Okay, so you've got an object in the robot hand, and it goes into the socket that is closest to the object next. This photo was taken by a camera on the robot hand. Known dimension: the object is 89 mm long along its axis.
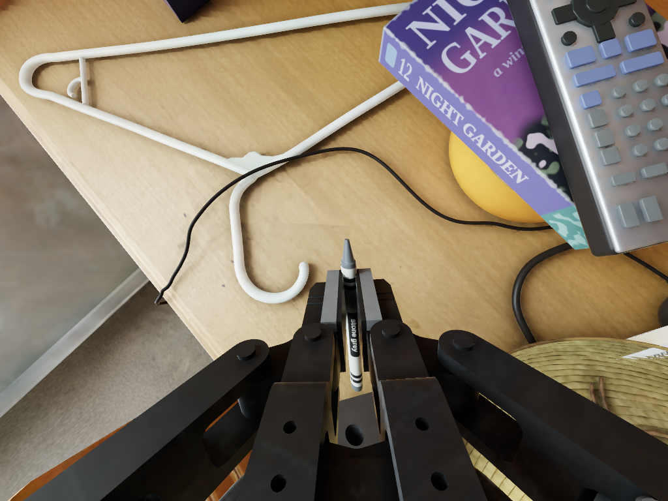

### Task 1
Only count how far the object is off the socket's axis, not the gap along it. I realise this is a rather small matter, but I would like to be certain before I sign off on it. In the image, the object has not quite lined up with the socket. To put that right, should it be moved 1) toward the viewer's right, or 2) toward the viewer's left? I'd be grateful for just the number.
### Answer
2
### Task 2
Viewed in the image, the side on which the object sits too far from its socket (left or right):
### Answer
Right
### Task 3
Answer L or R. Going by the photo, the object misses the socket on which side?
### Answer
R
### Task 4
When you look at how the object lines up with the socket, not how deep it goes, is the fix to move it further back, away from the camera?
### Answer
No
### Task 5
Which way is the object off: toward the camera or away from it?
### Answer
Away from the camera, 9.3 mm.
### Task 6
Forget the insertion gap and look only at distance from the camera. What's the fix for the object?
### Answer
Move it toward the camera.
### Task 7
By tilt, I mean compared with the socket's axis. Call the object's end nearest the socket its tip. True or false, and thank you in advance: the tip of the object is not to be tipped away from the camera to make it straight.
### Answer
True
